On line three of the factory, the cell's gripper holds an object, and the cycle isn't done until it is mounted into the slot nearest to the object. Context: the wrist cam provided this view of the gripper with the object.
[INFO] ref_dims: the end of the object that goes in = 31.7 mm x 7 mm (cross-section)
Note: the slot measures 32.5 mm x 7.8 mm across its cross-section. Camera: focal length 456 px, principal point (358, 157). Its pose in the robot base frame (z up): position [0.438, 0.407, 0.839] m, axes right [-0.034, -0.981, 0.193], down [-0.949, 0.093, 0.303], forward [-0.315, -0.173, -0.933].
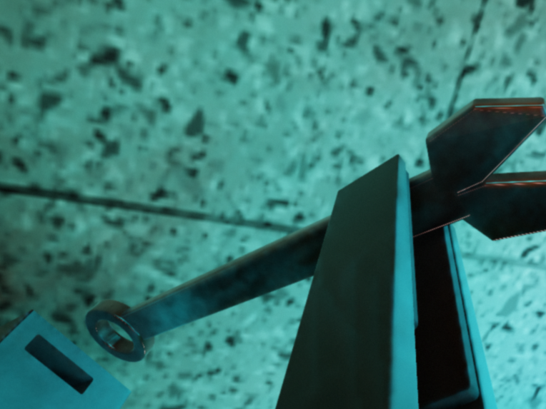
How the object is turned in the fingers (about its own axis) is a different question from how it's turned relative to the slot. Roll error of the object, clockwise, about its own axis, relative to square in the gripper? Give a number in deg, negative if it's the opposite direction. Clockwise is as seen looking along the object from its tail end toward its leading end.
6
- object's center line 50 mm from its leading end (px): (161, 313)
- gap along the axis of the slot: 6.6 mm
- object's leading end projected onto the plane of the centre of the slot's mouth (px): (95, 341)
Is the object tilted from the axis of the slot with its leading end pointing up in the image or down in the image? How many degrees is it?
0 deg
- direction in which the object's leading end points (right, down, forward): [-0.76, 0.40, 0.51]
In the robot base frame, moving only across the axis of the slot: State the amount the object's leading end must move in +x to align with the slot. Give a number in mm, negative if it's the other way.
1.5
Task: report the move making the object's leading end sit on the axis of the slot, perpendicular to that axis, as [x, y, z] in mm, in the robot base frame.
[1.5, 9.3, 14.5]
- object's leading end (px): (103, 338)
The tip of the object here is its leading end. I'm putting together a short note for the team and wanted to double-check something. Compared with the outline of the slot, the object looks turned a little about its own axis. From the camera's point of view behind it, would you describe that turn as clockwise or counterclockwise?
Clockwise
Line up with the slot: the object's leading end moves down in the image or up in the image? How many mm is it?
down, 3.5 mm
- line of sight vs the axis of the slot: 27 deg
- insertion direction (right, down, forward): [-0.81, 0.41, 0.43]
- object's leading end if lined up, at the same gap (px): (68, 361)
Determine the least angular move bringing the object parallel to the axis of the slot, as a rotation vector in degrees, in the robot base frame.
[5, 2, -2]
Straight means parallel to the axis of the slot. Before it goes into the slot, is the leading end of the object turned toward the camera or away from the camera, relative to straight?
away
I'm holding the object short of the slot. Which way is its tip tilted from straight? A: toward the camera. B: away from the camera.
B
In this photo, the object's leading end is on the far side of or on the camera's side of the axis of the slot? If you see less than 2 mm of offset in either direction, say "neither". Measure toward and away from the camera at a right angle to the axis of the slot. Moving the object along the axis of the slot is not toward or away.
far side
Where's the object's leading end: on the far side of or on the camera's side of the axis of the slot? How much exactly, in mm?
far side, 16.9 mm
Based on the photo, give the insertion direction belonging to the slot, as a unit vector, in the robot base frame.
[-0.50, 0.75, -0.43]
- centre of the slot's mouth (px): (60, 364)
